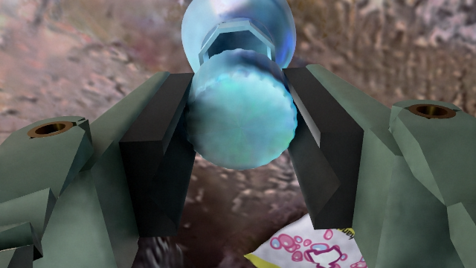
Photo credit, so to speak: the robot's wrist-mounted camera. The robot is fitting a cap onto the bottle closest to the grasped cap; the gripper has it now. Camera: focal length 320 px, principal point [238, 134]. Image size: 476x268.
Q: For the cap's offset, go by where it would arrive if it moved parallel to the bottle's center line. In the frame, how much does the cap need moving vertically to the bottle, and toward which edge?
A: 8.3 mm, toward the top edge

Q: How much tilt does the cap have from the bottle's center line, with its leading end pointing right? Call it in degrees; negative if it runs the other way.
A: -1

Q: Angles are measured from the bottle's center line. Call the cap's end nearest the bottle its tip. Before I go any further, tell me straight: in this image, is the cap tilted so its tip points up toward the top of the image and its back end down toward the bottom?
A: Yes

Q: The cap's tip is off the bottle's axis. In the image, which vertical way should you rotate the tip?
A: Down

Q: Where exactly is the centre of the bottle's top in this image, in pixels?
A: [238, 66]

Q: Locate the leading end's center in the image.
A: [239, 96]

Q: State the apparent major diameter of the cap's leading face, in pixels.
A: 99

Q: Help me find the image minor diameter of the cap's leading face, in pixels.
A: 90

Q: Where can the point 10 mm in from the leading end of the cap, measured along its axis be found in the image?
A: [240, 110]

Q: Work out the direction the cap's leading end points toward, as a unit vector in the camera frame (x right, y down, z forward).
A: [-0.02, -0.52, 0.85]

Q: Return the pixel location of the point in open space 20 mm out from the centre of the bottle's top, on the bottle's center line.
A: [238, 82]

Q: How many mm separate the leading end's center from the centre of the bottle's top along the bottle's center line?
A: Can't tell exactly from nearly end-on: roughly 2 to 14 mm. A side view would settle it.

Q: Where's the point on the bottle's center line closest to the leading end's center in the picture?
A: [238, 70]

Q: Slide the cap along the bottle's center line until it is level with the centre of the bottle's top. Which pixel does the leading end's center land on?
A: [239, 90]

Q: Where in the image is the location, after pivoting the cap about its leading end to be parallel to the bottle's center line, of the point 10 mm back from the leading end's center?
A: [239, 107]
